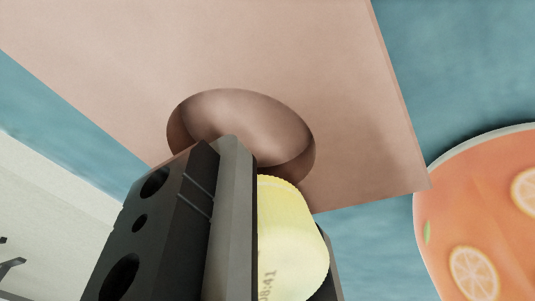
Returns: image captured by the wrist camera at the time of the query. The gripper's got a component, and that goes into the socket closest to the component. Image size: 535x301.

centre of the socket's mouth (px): (240, 151)
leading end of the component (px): (247, 223)
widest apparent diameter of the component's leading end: 127 px
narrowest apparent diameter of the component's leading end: 87 px
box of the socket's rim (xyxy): [166, 87, 316, 195]
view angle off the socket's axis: 48°
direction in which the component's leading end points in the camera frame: [-0.24, -0.53, 0.82]
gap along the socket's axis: 9.7 mm
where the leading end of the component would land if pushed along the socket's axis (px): (252, 191)
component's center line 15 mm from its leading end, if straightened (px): (235, 287)
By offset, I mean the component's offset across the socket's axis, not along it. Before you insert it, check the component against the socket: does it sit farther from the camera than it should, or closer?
Farther
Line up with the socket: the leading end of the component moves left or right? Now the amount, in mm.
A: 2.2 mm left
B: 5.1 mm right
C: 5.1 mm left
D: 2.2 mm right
C
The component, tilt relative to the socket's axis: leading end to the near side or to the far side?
far side
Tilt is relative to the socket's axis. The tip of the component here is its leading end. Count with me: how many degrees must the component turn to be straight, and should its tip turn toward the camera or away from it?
17 degrees, toward the camera.
